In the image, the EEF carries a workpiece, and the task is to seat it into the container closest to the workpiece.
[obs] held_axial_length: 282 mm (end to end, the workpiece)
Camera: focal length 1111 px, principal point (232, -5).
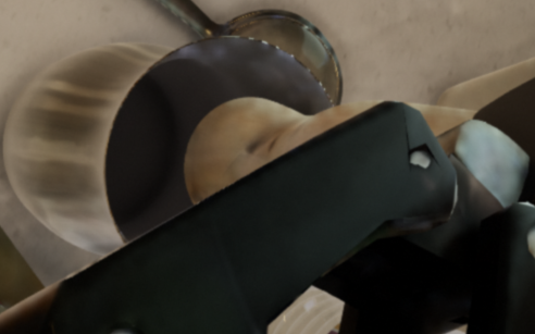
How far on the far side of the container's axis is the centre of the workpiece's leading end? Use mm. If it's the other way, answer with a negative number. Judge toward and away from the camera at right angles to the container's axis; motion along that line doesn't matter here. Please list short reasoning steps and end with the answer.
Leading end at (248, 166), container at (230, 165)
Gap along the axis ≈ 2.9 mm
Pushed straight in, it lands at (245, 165)
Its miss has a component of 14.4 px to the far side
Scale that way ≈ 2.97 px/mm
Offset = 14.4 / 2.97 = 4.8 mm
Final answer: 4.8
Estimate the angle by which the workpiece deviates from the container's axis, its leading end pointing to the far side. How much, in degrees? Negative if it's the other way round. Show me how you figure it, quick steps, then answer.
Leading end at (248, 166)
10 mm back along its center line: (259, 168)
If it were straight, that would be at (262, 168)
The difference has a component of 3.1 px to the near side
At about 3.04 px/mm, that's 3.1 / 3.04 = 1.0 mm
Its tail end leans asin(1.0 / 10) = 6° that way, so its leading end points to the far side
Final answer: 6
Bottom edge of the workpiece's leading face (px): (238, 235)
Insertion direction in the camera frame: [-0.39, 0.08, 0.92]
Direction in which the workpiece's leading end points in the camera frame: [-0.29, 0.09, 0.95]
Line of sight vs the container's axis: 23°
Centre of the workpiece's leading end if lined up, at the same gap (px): (234, 166)
